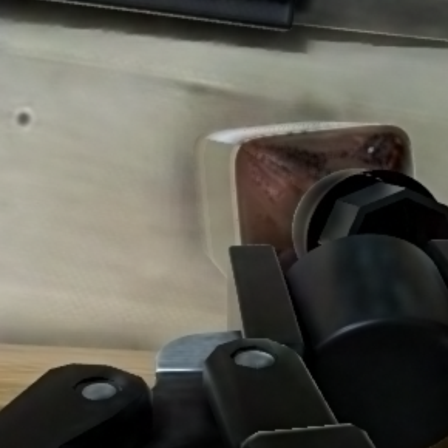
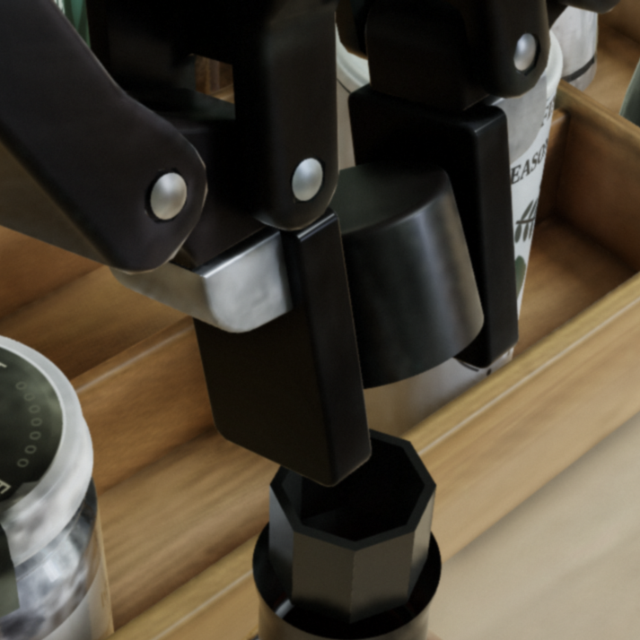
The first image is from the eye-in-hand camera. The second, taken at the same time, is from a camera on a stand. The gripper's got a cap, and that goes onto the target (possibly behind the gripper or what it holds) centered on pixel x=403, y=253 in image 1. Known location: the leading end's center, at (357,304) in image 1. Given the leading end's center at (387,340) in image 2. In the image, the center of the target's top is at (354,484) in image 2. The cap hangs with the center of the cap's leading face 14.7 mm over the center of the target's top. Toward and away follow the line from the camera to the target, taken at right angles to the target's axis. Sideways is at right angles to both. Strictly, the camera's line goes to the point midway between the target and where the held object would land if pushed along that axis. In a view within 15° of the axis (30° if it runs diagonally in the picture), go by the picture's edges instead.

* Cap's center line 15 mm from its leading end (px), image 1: (377,370)
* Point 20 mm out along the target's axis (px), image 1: (444,271)
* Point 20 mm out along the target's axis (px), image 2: (361,379)
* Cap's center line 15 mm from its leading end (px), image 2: (355,237)
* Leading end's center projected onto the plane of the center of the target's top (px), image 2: (381,416)
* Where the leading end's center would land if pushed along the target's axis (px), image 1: (334,288)
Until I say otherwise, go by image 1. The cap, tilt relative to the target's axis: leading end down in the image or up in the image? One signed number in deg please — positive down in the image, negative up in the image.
-25
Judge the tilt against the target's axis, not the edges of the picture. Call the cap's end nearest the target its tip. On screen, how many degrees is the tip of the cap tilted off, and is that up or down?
25°, up
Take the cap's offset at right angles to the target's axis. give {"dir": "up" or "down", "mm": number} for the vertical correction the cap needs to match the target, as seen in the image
{"dir": "up", "mm": 10.6}
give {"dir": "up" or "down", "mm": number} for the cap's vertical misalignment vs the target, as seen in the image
{"dir": "down", "mm": 10.6}
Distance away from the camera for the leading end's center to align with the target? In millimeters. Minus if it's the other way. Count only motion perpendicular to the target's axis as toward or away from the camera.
+7.2
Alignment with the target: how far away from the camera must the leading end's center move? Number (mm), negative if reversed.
+7.2
